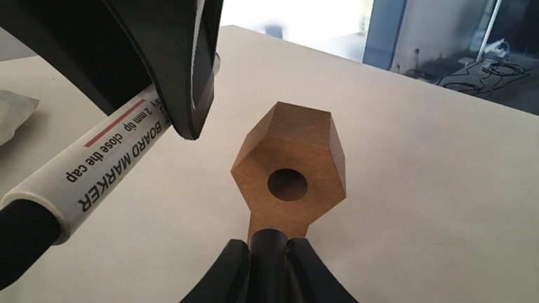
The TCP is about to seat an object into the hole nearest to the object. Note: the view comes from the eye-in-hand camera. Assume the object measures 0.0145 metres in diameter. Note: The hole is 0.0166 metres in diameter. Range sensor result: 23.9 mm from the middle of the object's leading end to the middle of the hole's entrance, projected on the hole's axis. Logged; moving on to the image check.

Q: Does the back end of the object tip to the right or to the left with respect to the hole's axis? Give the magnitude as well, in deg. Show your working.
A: Leading end at [269, 242]
20 mm back along its center line: [268, 290]
If it were straight, that would be at [258, 289]
The difference has a component of 9.5 px to the right
At about 3.18 px/mm, that's 9.5 / 3.18 = 3.0 mm
Its back end leans asin(3.0 / 20) = 9° that way, so its leading end points to the left
Answer: right, 9°
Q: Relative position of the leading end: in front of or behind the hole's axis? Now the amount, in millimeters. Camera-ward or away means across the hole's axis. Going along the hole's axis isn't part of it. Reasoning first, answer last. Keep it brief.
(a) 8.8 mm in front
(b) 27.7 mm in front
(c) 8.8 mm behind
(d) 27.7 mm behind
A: Leading end at [269, 242], hole at [287, 185]
Gap along the axis ≈ 23.9 mm
Pushed straight in, it lands at [278, 200]
Its miss has a component of 16.6 px away from the viewer
Scale that way ≈ 1.88 px/mm
Offset = 16.6 / 1.88 = 8.8 mm
Answer: c
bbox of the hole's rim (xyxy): [267, 168, 307, 201]
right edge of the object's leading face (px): [289, 244]
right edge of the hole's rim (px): [307, 189]
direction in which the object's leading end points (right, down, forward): [0.01, -0.53, 0.85]
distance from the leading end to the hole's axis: 9.1 mm
